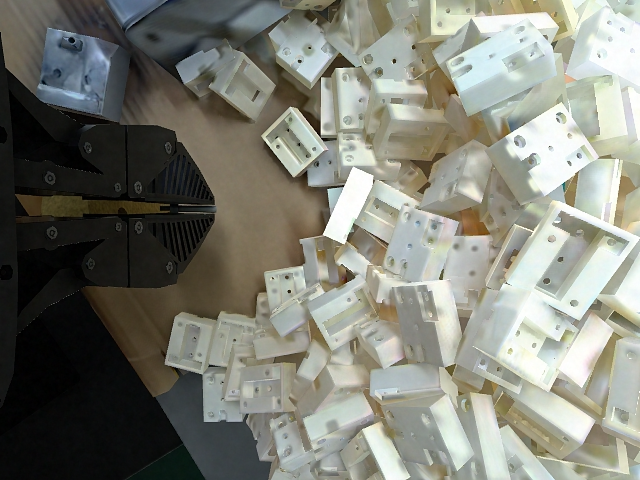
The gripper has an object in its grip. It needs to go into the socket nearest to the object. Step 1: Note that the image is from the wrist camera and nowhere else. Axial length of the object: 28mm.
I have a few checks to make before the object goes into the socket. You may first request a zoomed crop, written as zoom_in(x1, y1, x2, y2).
zoom_in(90, 160, 230, 300)
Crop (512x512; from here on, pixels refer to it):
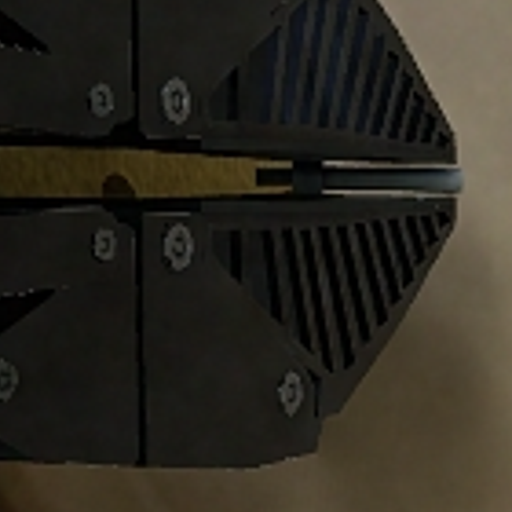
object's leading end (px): (256, 176)

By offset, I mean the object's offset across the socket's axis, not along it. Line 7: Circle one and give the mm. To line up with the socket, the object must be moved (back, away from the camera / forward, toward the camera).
Back, away from the camera, 3.6 mm

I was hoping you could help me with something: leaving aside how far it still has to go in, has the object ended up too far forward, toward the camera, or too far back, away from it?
forward

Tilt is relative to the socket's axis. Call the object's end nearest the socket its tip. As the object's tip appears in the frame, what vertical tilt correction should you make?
Tip tilted down
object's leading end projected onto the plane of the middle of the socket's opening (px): (106, 200)
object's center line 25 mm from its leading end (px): (440, 181)
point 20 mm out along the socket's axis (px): (254, 181)
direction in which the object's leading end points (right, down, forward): [-0.96, -0.01, -0.29]
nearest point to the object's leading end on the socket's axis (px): (268, 178)
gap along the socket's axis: 22.0 mm

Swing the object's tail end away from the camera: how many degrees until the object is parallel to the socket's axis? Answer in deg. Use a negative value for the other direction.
-19
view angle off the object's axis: 84°
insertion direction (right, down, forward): [-0.99, 0.15, 0.05]
